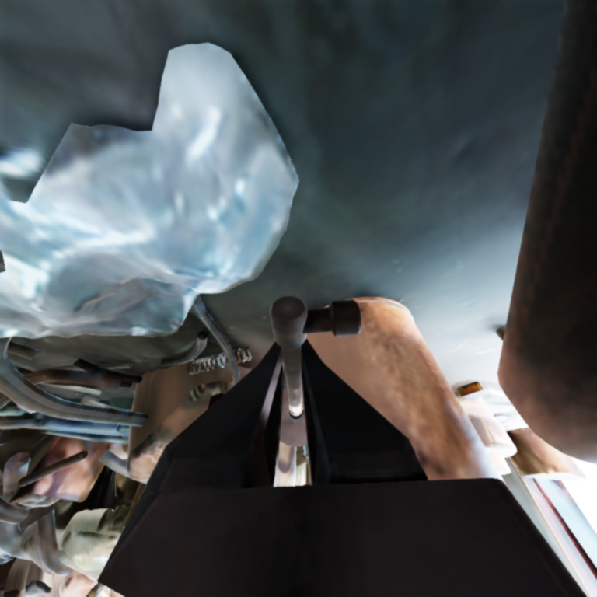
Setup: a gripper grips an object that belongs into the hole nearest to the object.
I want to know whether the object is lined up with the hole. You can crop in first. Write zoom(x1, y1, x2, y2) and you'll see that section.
zoom(270, 370, 370, 470)
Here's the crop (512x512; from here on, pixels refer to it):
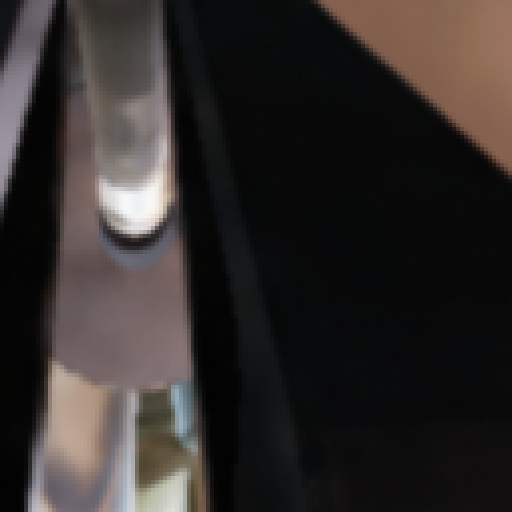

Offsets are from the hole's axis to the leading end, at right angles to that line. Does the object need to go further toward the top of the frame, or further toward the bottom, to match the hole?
Further toward the bottom

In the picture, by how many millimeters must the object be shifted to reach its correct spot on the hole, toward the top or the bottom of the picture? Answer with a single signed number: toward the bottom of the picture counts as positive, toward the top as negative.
+7 mm

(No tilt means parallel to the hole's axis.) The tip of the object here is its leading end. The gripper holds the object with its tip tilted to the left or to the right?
The tip is tilted to the right.

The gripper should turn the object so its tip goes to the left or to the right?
So the tip goes to the left.

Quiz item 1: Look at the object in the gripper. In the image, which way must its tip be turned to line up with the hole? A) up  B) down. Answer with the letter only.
A

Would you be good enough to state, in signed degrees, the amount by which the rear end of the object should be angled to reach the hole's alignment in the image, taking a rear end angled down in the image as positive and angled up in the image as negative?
+19°

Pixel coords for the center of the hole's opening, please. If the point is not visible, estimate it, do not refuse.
x=136, y=222

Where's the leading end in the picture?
x=134, y=198

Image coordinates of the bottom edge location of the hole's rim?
x=136, y=269

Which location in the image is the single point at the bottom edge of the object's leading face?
x=134, y=236

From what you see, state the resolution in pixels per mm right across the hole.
4.6

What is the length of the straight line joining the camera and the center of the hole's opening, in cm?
25.2 cm

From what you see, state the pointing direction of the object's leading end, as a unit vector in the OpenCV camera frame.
[0.01, 0.69, 0.73]

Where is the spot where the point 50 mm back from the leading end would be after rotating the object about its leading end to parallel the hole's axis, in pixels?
x=142, y=233

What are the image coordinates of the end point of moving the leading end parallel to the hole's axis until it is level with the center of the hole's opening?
x=131, y=184
